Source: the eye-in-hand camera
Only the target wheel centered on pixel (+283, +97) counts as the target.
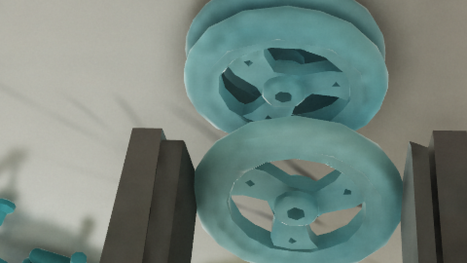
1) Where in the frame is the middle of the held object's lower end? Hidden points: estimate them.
(297, 188)
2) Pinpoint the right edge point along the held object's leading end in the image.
(401, 195)
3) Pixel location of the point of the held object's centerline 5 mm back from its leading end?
(295, 213)
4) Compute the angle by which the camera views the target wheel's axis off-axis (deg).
53
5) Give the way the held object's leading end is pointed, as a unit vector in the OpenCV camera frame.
[0.12, -0.65, 0.75]
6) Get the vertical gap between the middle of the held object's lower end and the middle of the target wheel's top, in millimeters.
11
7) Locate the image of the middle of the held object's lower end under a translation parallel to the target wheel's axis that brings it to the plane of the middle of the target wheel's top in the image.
(299, 126)
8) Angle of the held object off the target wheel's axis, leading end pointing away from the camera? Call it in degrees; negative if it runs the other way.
13
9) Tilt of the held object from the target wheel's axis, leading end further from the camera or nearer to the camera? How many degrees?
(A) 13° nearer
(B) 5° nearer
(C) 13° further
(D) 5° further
C
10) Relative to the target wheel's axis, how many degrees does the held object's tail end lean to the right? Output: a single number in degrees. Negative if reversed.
-1
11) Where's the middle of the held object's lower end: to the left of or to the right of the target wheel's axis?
right
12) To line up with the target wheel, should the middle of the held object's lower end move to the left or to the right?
left
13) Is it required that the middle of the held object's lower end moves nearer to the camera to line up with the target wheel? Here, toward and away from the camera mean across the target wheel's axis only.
yes
